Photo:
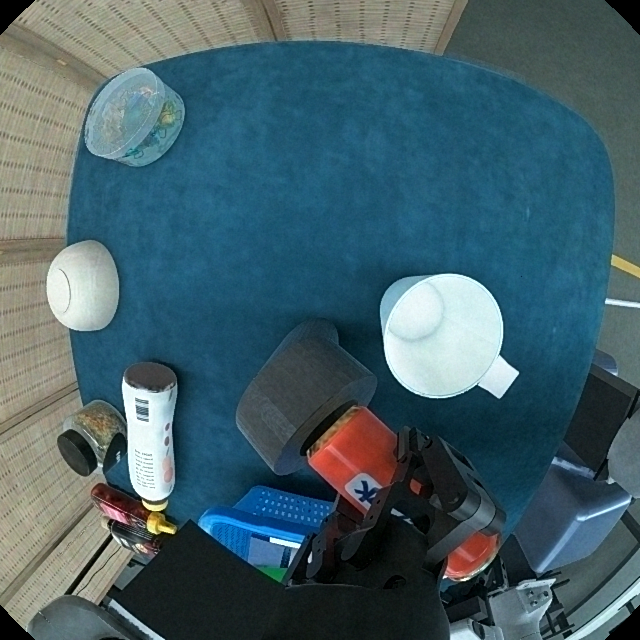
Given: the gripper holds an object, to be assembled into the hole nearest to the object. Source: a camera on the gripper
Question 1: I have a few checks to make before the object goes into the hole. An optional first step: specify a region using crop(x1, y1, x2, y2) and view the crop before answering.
crop(230, 290, 550, 610)
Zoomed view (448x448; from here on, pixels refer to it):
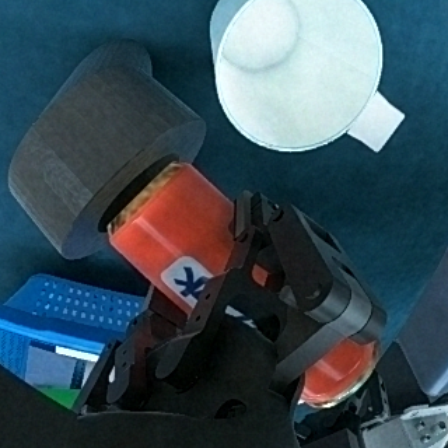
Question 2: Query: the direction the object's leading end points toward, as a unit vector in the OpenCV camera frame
[-0.70, -0.64, 0.30]
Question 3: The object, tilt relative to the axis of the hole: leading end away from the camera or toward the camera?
Toward
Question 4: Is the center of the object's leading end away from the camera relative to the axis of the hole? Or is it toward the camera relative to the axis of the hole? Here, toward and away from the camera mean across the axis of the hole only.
Toward
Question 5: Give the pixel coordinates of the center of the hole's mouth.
(140, 194)
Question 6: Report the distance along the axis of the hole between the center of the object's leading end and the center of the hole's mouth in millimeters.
5.1 mm
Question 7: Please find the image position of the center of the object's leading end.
(140, 194)
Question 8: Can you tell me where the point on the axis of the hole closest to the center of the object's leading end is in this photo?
(146, 201)
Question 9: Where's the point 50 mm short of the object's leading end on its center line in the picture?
(214, 262)
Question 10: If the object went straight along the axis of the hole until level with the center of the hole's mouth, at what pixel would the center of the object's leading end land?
(133, 187)
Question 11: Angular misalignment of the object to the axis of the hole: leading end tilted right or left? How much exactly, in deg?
0°
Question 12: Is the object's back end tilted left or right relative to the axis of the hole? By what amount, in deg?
0°
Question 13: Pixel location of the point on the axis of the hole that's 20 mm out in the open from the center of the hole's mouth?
(166, 220)
